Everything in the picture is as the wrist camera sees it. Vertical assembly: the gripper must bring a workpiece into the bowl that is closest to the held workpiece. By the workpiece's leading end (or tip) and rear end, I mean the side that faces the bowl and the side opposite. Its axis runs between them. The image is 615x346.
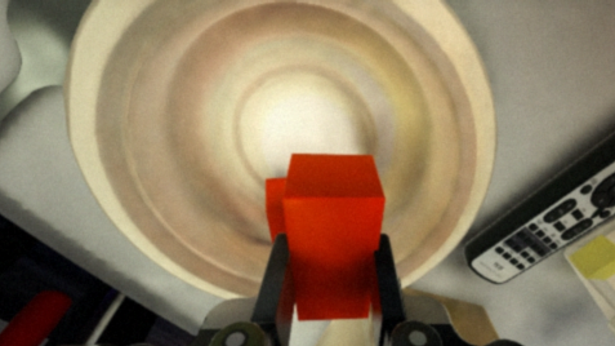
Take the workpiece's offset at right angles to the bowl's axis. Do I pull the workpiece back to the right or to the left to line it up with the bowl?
left

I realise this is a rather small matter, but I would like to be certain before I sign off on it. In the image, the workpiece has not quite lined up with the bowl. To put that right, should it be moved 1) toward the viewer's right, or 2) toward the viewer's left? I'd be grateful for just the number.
2

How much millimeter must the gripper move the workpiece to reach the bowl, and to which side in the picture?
11.2 mm to the left

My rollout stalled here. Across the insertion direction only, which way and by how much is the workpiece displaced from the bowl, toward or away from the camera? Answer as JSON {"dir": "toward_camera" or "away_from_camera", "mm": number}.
{"dir": "away_from_camera", "mm": 7.8}
